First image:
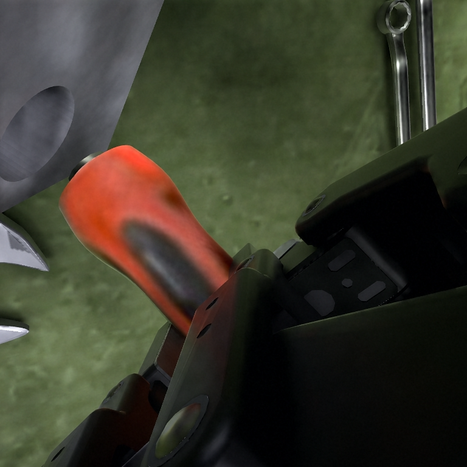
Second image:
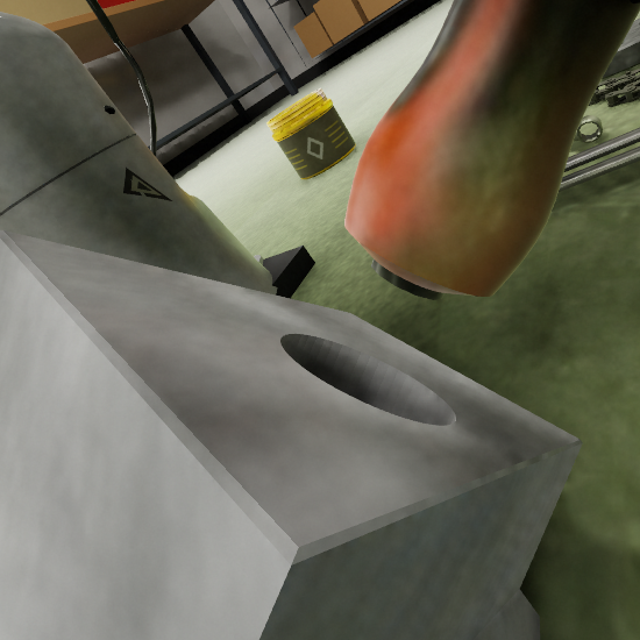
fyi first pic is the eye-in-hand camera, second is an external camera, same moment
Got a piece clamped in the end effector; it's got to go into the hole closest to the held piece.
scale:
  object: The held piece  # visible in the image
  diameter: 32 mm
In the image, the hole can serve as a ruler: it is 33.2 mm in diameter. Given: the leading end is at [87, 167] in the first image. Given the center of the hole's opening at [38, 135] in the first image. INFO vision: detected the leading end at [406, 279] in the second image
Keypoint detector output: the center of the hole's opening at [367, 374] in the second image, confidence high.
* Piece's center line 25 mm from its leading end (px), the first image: [143, 228]
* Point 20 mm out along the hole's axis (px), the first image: [93, 171]
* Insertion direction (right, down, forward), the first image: [-0.84, -0.55, 0.02]
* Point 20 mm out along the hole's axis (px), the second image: [412, 271]
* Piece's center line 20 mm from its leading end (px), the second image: [457, 175]
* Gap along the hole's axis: 18 mm
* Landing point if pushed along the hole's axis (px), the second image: [366, 373]
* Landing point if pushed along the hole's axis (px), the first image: [37, 134]

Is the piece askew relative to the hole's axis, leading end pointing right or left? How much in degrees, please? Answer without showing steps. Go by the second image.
2.6° left

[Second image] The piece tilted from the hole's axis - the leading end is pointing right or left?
Left

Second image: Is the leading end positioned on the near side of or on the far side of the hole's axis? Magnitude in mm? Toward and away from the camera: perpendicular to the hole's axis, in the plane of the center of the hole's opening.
0 mm

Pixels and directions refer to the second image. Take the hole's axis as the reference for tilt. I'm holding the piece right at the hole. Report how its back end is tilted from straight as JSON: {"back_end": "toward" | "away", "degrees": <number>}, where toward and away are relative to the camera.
{"back_end": "toward", "degrees": 13.7}

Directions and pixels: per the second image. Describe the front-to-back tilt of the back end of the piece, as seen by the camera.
Leaning toward the camera
